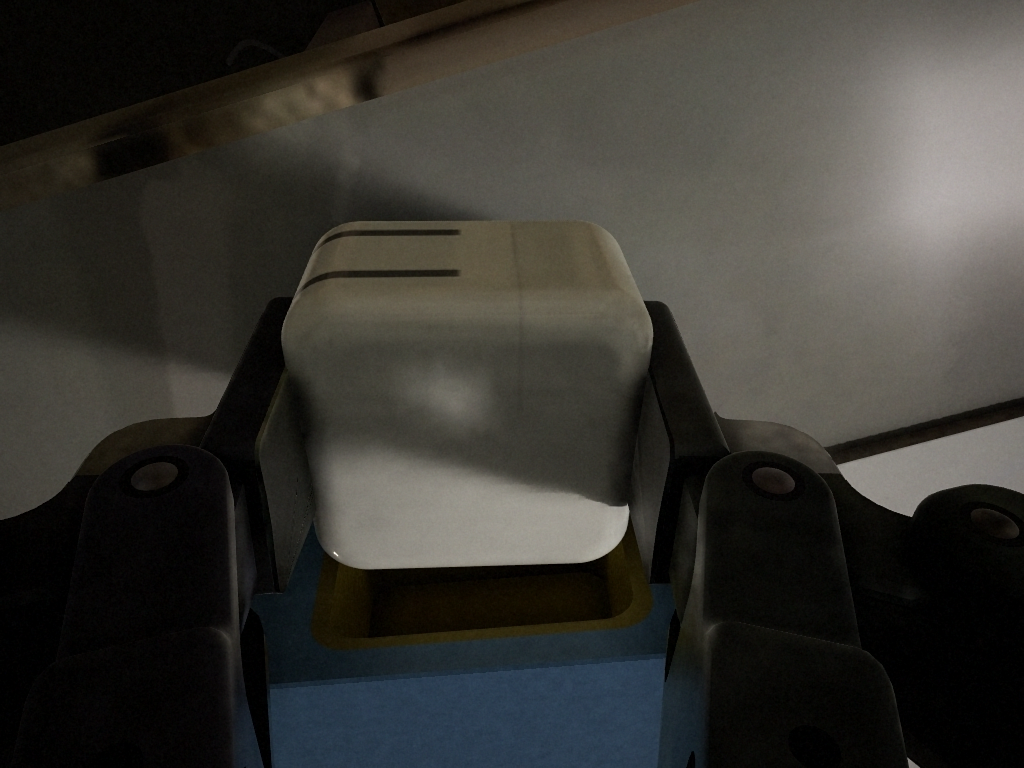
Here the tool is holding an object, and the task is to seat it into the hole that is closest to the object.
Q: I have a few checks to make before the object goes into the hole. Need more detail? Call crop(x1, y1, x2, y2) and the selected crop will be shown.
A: crop(210, 100, 780, 670)
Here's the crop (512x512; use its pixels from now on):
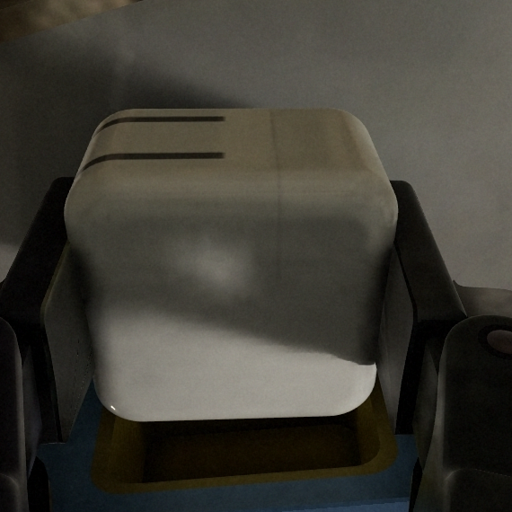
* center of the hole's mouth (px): [243, 404]
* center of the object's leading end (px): [236, 370]
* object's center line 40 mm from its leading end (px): [232, 166]
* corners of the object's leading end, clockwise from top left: [134, 326], [336, 321], [357, 421], [115, 429]
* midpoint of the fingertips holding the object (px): [235, 226]
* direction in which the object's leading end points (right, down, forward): [-0.01, 0.83, 0.55]
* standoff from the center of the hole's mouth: 9.1 mm
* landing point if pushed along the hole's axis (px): [240, 403]
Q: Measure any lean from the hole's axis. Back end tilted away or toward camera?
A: away
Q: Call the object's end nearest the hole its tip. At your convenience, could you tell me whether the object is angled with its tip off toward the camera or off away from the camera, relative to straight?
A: Toward
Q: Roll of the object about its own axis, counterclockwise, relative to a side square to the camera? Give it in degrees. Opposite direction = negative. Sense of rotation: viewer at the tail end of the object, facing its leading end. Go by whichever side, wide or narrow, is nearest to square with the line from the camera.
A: 0
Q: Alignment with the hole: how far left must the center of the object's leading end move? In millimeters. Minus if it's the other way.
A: -0.4
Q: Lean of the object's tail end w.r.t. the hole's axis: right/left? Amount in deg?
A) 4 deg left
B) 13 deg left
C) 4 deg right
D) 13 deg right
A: C
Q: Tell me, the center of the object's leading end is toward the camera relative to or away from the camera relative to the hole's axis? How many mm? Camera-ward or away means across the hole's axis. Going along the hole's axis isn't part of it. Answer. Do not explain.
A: away, 0.1 mm
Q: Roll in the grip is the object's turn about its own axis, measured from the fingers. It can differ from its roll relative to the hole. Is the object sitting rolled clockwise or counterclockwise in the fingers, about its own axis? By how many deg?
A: counterclockwise, 1 deg
